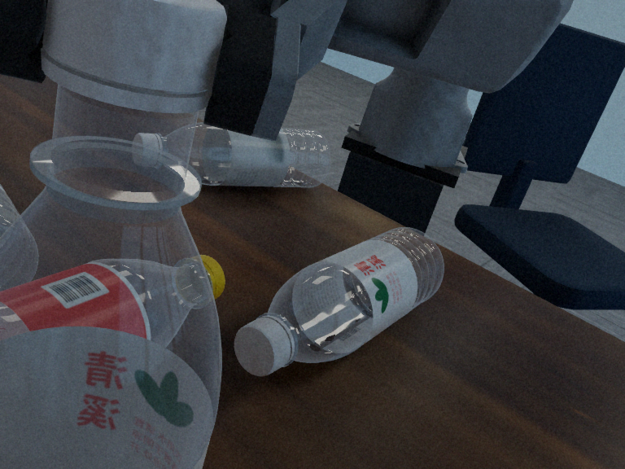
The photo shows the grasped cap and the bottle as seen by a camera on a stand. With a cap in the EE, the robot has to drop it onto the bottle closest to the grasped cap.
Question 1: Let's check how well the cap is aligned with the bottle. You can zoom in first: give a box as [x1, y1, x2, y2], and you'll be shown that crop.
[0, 0, 340, 340]
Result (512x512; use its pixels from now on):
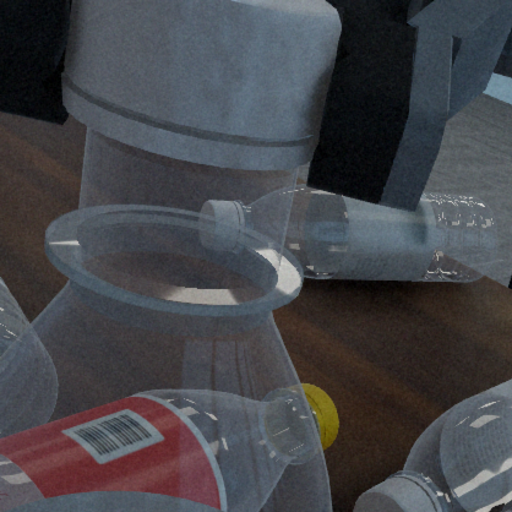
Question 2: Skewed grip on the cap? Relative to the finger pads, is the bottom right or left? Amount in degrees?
0°
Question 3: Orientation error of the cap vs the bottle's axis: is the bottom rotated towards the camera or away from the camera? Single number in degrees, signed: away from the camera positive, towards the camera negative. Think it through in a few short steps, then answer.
If it were straight, the cap would be seen about 75° from end-on
It's seen about 75° from end-on
Its top leans 75 - 75 = 0°
Answer: 0
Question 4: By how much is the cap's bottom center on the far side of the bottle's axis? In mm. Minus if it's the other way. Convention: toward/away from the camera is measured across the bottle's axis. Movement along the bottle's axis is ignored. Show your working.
Bottom at (194, 125), bottle at (181, 247)
Gap along the axis ≈ 16.5 mm
Pushed straight on, it lands at (176, 245)
Its miss has a component of 1.0 px away from the camera
Scale that way ≈ 2.76 px/mm
Offset = 1.0 / 2.76 = 0.4 mm
Answer: +0.4
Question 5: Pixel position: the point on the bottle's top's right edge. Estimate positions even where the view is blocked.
(304, 268)
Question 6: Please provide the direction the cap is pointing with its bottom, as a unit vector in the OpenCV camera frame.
[-0.28, 0.87, 0.42]
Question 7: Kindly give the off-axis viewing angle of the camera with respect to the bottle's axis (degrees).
68°
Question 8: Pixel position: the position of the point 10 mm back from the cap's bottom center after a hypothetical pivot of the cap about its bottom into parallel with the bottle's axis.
(206, 45)
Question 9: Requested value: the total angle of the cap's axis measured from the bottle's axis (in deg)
1°
